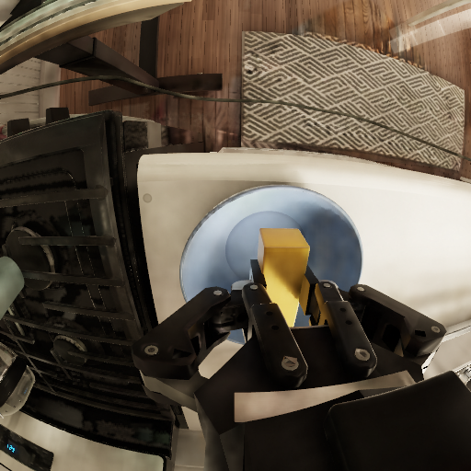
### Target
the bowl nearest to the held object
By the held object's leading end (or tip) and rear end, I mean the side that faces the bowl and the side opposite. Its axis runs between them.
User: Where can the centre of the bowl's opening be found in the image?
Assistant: [276, 283]
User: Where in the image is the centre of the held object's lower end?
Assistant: [273, 278]
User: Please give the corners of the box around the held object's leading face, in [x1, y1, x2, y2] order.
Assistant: [252, 227, 298, 318]
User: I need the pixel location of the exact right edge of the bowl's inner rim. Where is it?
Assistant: [361, 254]
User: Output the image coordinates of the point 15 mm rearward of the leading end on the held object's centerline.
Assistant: [276, 291]
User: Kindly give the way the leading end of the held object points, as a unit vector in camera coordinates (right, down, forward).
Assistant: [-0.02, -0.42, 0.91]
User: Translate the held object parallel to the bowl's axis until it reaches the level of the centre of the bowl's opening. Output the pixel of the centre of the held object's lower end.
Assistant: [268, 262]
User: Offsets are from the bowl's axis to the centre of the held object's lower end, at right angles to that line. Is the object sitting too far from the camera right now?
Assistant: No
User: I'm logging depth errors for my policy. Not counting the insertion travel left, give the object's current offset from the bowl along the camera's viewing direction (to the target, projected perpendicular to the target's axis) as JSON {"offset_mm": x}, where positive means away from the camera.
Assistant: {"offset_mm": -22.6}
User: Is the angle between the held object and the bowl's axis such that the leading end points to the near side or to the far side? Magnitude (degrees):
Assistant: 2° to the near side
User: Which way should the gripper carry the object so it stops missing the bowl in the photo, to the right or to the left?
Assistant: It should carry it to the right.
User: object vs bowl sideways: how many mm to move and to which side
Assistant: 1.4 mm, right
